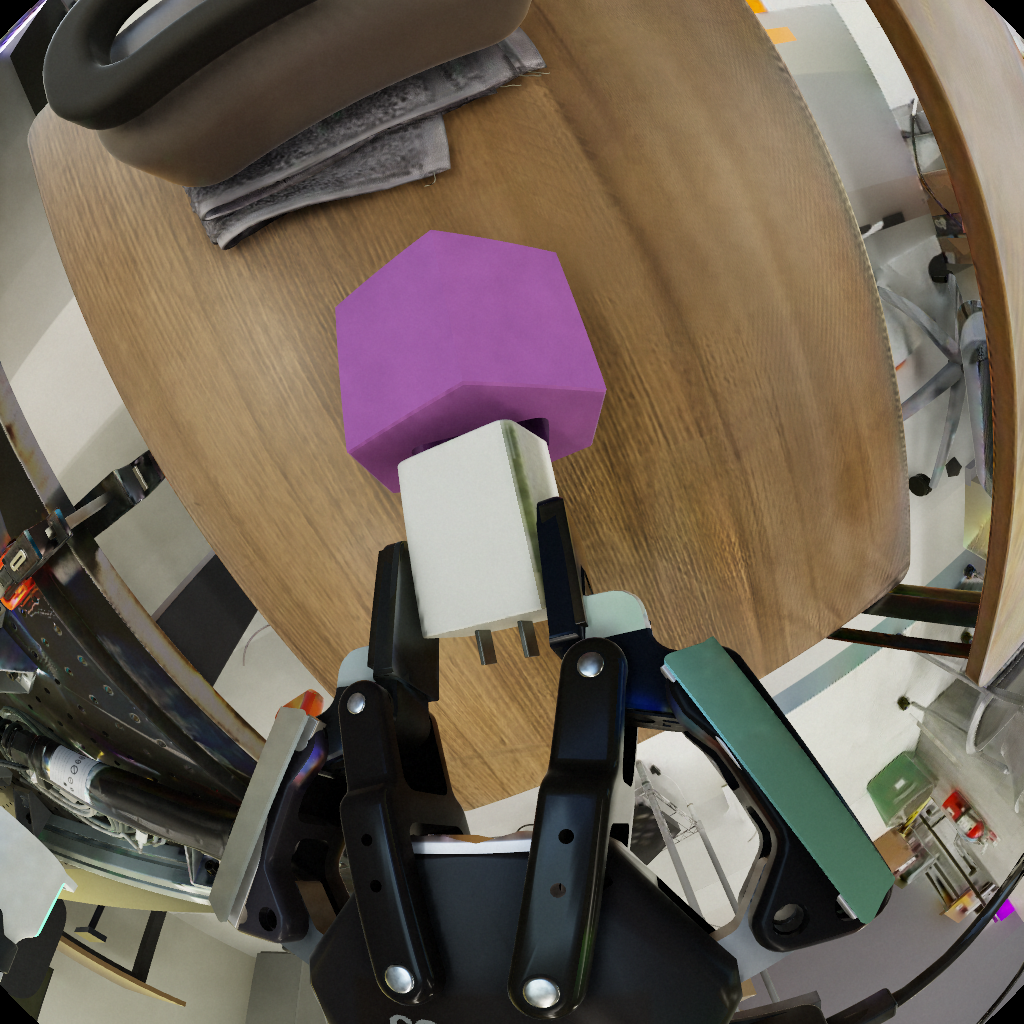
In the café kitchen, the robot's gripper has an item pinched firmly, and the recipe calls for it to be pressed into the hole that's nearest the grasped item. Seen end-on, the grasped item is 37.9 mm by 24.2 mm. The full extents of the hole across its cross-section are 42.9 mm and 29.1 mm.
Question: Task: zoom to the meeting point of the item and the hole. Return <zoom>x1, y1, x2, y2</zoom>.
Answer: <zoom>250, 320, 700, 770</zoom>
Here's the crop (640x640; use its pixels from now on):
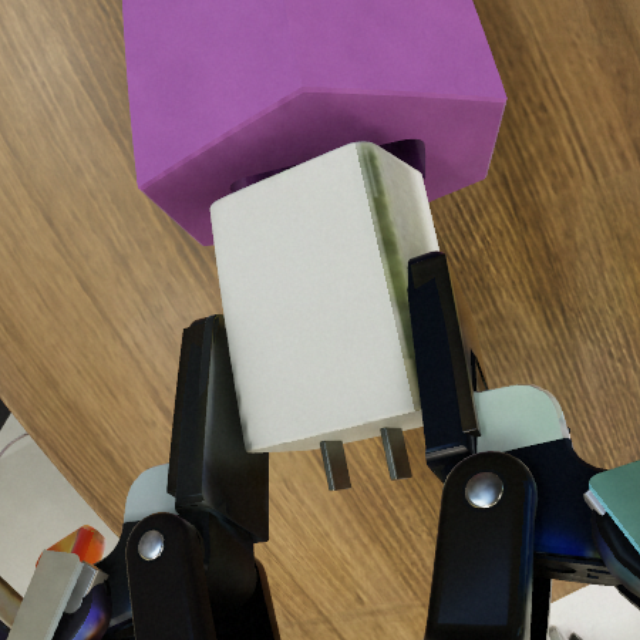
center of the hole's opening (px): (333, 182)
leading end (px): (314, 189)
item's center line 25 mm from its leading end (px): (335, 309)
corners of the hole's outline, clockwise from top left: (224, 182), (427, 133), (425, 183), (255, 223)
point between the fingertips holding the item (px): (333, 312)
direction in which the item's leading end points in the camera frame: [-0.18, -0.92, 0.33]
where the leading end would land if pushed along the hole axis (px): (307, 154)
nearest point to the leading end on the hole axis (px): (340, 213)
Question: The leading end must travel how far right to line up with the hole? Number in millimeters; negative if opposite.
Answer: 4.1
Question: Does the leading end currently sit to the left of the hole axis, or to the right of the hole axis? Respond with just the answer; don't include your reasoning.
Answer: left
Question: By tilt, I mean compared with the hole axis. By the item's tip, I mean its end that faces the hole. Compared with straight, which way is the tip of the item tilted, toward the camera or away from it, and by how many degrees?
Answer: Away from the camera, 6°
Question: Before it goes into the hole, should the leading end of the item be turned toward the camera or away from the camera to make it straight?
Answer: toward
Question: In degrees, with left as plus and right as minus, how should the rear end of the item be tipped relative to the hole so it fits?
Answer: -2°
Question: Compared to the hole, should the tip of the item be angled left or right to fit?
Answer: Left.
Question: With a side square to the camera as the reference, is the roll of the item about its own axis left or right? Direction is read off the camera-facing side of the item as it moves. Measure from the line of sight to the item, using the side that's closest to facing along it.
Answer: left
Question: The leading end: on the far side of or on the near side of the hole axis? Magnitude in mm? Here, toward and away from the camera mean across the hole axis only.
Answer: 17.9 mm to the near side
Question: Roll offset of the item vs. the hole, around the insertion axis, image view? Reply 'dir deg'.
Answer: ccw 25
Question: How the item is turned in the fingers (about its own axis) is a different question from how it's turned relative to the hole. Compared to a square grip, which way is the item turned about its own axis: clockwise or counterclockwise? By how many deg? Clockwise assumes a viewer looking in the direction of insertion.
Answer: 12° counterclockwise
